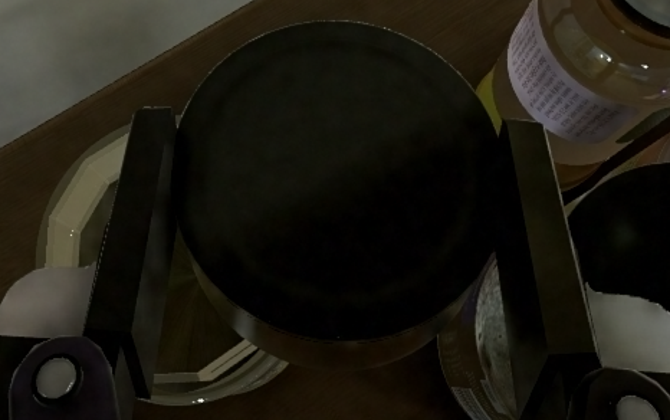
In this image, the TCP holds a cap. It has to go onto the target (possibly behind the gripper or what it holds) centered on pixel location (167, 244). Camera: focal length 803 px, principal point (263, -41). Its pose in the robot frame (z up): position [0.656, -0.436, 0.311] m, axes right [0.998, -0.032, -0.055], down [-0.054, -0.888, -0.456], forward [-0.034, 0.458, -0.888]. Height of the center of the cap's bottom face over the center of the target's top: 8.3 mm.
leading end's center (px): (332, 208)
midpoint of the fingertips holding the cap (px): (335, 131)
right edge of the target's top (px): (293, 243)
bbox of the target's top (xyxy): [44, 122, 292, 385]
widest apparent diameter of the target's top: 271 px
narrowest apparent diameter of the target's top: 243 px
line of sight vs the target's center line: 12 degrees
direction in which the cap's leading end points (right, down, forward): [0.04, 0.61, 0.79]
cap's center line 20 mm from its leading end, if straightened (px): (335, 185)
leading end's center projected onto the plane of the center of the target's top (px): (331, 215)
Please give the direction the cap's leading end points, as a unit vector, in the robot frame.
[-0.02, -0.18, -0.98]
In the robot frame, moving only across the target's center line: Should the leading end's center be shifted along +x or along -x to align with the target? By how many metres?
-x, 0.0317 m
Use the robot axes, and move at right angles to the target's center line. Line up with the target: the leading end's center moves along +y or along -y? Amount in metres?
-y, 0.0040 m
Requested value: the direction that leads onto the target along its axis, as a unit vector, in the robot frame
[0.00, 0.00, -1.00]
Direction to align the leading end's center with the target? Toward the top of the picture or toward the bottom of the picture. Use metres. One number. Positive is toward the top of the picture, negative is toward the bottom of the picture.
-0.0051
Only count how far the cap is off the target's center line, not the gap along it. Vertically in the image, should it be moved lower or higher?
Lower
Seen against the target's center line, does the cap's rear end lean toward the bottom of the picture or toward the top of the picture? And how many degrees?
up, 10 degrees
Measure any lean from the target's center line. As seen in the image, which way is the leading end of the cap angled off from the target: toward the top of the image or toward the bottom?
bottom
